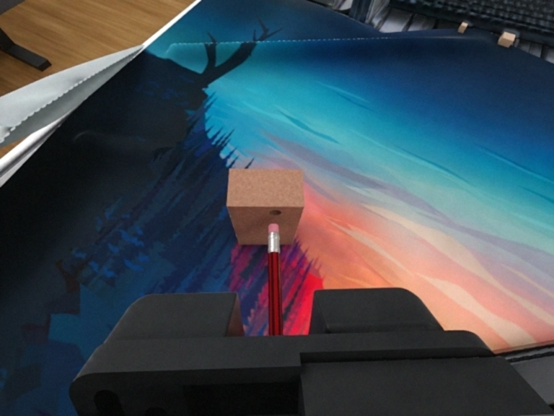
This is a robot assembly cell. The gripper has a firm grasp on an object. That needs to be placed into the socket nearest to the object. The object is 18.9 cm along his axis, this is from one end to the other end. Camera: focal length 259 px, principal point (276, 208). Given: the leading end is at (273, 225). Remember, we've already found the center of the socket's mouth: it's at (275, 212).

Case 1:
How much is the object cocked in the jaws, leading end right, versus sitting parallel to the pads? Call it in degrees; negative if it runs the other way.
0
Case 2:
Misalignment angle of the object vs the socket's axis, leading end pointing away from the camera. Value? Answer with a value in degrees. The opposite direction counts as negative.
+7
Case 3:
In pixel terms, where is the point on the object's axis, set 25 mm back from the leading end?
(274, 257)
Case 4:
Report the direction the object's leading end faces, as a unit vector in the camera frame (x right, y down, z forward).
[-0.03, -0.85, 0.53]
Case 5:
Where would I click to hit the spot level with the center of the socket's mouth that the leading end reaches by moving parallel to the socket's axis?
(273, 215)
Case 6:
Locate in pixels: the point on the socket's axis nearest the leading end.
(275, 222)
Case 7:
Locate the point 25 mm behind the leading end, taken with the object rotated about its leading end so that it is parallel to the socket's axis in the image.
(273, 259)
